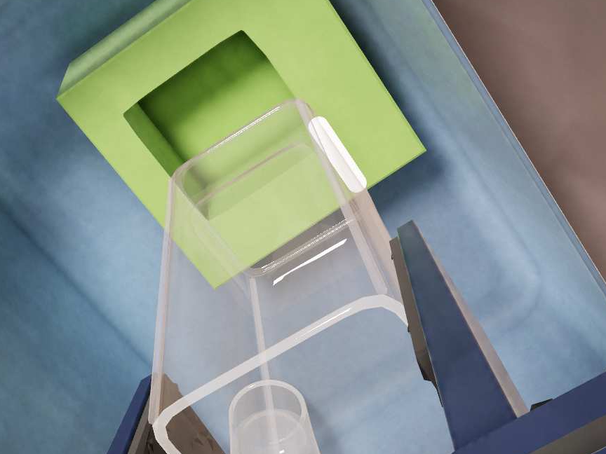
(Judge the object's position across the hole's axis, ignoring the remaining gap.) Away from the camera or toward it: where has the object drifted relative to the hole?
Away from it

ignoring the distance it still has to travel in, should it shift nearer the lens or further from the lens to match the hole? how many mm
nearer the lens, 5.9 mm

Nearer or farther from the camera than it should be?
farther

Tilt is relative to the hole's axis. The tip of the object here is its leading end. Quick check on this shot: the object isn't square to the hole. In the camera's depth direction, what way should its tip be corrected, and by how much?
Away from the camera, 7°

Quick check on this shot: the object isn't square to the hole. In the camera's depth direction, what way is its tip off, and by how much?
Toward the camera, 7°

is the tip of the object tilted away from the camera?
no

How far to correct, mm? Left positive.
9.3 mm
